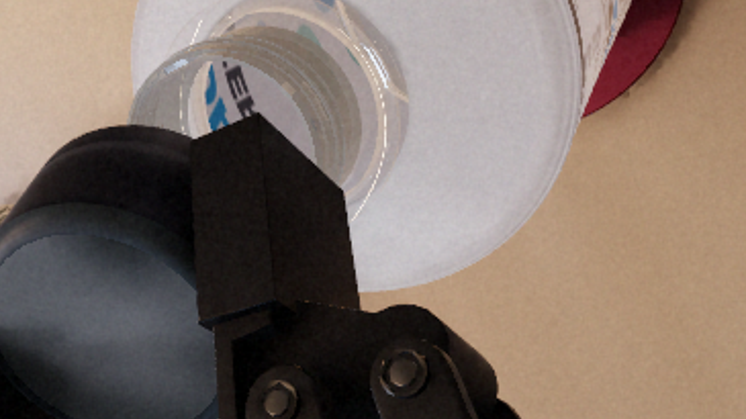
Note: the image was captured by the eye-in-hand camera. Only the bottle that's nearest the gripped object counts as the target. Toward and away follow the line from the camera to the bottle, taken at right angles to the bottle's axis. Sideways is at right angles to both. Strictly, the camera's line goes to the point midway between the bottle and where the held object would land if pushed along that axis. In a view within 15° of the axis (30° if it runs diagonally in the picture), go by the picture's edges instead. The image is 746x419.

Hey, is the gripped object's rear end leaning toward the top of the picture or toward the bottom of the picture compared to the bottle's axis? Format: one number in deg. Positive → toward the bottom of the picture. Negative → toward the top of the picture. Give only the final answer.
+15

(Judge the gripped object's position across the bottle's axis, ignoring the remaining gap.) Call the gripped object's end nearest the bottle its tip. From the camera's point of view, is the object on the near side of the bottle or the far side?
The far side.

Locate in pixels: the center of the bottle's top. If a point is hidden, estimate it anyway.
(217, 156)

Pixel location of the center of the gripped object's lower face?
(153, 241)

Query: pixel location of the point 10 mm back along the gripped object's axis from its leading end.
(126, 293)

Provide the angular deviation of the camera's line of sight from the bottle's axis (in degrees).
30°

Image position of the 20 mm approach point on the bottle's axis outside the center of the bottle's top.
(132, 216)

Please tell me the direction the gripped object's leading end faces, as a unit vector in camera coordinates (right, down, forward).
[0.30, -0.49, 0.82]

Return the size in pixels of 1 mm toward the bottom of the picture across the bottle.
8.8

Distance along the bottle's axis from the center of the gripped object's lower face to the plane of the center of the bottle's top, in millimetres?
5 mm

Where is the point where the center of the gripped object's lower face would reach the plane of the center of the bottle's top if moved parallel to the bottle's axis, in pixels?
(173, 225)

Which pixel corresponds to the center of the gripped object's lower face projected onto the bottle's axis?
(198, 169)

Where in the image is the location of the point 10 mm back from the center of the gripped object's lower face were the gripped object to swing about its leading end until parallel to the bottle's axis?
(110, 274)
